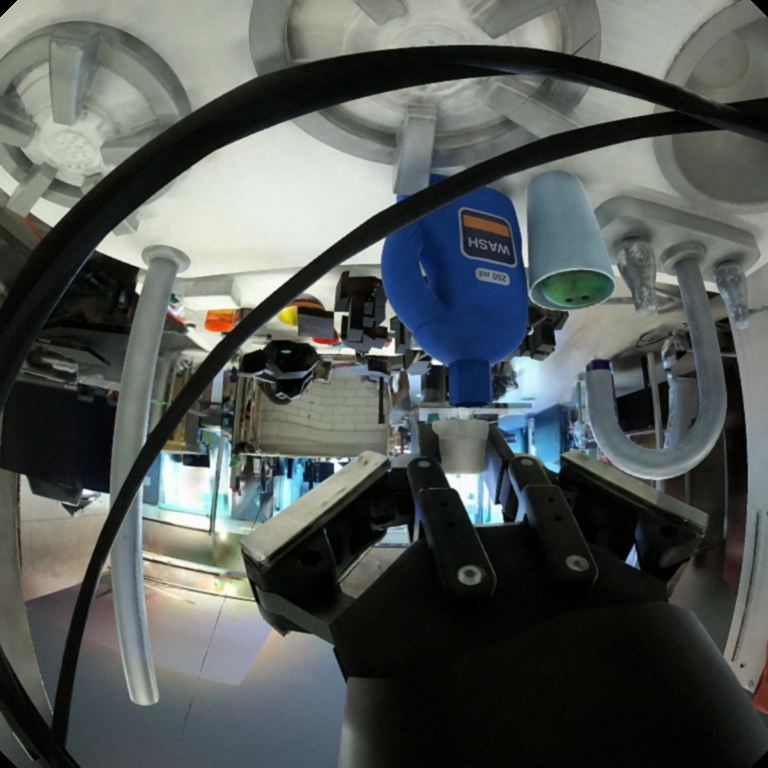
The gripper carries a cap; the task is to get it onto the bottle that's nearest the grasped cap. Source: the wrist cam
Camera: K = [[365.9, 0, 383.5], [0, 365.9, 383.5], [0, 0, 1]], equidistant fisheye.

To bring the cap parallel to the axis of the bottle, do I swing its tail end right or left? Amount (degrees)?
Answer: Right, 0.6 degrees

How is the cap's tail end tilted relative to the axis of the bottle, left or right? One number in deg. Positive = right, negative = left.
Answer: -0.6

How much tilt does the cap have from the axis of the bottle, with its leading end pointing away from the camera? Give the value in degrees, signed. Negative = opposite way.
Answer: -0.9

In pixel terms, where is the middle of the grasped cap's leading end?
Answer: (460, 422)

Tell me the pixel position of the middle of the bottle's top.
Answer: (471, 404)

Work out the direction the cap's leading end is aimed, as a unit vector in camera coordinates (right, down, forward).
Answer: [0.03, -0.98, 0.20]

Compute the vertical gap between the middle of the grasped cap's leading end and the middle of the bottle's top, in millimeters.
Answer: 8 mm

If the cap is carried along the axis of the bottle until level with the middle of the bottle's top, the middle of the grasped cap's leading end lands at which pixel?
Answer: (460, 404)

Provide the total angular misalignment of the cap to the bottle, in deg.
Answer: 1.1 degrees
